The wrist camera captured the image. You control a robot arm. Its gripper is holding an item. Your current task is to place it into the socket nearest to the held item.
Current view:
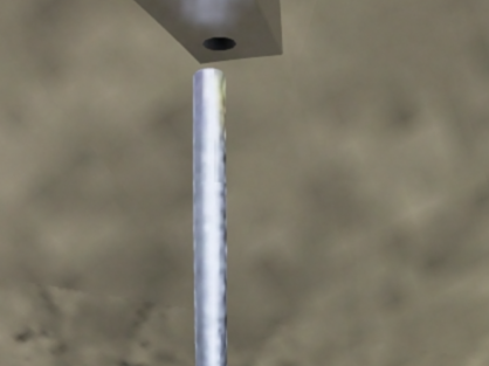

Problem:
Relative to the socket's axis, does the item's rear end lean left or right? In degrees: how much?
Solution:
0°
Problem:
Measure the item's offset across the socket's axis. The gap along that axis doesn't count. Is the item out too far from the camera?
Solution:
No
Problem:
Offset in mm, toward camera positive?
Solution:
4.0 mm
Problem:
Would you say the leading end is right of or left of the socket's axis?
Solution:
left
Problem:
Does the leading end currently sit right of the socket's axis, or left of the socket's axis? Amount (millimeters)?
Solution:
2.1 mm left
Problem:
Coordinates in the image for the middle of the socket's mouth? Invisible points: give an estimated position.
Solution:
[219, 44]
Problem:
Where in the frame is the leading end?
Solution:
[209, 72]
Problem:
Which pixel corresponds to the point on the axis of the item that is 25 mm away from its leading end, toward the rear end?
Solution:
[209, 196]
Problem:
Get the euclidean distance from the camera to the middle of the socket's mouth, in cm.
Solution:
9.8 cm
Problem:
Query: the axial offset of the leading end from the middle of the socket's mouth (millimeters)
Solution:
8.4
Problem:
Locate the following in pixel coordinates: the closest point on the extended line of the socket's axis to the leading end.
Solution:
[219, 79]
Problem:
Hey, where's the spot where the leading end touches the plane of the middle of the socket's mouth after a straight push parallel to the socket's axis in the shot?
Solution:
[208, 36]
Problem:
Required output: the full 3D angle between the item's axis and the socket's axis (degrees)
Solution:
1
